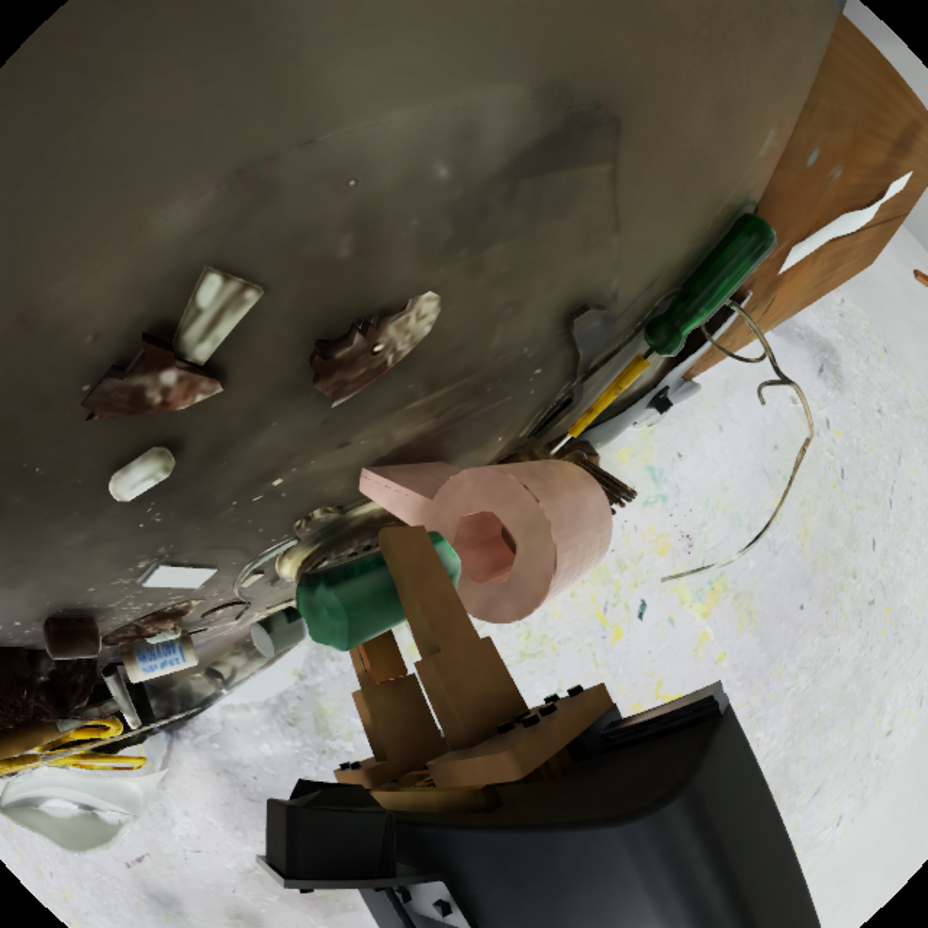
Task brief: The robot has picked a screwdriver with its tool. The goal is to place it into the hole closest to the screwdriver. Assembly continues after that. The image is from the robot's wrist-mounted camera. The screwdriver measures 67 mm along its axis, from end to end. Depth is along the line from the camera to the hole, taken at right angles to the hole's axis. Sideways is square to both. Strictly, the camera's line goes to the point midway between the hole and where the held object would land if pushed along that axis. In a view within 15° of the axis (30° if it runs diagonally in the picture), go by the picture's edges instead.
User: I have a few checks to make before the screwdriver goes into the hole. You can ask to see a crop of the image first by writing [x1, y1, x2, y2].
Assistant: [160, 300, 600, 740]
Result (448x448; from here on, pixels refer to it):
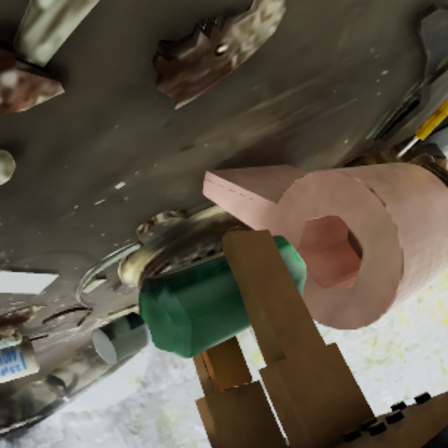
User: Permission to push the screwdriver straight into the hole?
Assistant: Not yet. Tilt the screwdriver's back end 4.4° up in the image, pivoting on its leading end. Move the screwdriver 3 mm farther from the camera. Then guide it straight in.
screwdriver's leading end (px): (284, 266)
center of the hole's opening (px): (328, 253)
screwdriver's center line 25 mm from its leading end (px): (227, 292)
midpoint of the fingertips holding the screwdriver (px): (217, 265)
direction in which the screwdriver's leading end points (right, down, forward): [0.60, -0.13, 0.79]
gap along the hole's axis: 27 mm
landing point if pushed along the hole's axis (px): (333, 249)
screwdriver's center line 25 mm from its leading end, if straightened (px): (225, 286)
